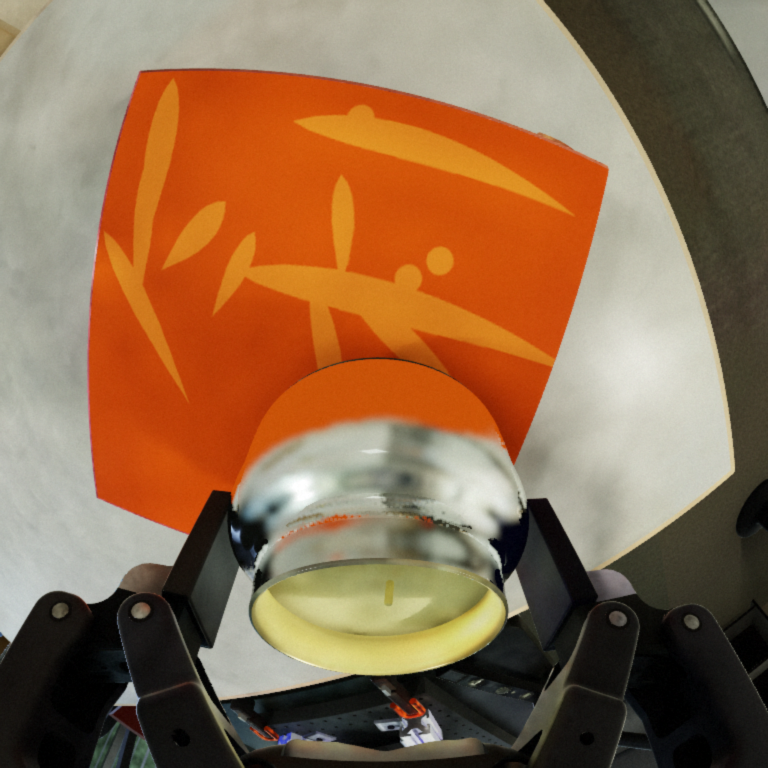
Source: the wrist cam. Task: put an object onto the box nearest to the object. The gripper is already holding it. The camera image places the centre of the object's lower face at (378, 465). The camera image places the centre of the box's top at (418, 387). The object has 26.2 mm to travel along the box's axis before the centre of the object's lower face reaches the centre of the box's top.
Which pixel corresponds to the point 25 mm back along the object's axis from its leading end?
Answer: (378, 521)
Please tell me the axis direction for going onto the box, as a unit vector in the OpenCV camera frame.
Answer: [0.00, -0.31, 0.95]
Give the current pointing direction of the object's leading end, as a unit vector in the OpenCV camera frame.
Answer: [-0.01, -0.47, 0.88]
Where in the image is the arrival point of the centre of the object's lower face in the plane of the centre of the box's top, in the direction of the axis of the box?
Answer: (379, 432)
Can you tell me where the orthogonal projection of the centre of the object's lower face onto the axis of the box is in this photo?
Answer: (424, 413)
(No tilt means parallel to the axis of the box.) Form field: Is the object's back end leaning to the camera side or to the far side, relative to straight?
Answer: The back end leans 10° to the far side.
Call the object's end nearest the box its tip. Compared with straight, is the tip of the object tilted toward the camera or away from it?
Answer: The tip is tilted 10° toward the camera.
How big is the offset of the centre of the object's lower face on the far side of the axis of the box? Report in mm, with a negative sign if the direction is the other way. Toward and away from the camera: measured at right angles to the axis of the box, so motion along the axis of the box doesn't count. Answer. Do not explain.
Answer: 17.2
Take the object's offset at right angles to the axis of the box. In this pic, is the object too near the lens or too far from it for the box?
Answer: Too far
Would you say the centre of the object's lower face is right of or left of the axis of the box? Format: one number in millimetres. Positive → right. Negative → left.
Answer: -16.2
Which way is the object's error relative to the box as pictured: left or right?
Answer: Left
